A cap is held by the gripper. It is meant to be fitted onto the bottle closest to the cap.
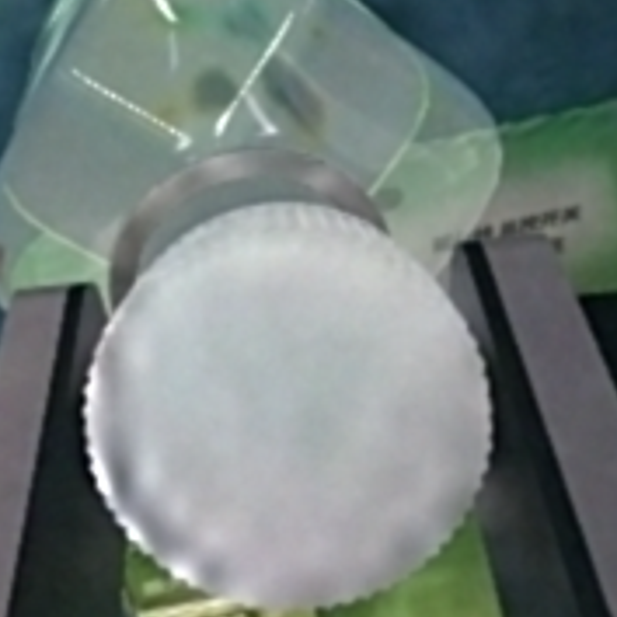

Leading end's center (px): (282, 369)
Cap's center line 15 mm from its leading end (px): (282, 422)
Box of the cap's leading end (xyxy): [119, 203, 455, 523]
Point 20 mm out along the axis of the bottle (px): (279, 390)
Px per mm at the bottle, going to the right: 9.1
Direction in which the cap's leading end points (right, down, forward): [0.13, -0.23, 0.96]
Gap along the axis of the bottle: 16.3 mm
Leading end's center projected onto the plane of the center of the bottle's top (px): (260, 289)
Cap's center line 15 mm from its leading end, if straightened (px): (310, 469)
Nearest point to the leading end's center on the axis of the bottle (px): (273, 368)
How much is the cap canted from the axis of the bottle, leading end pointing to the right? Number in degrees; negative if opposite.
+4
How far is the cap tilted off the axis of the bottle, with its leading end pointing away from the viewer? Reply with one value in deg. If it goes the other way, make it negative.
+18
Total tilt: 19°
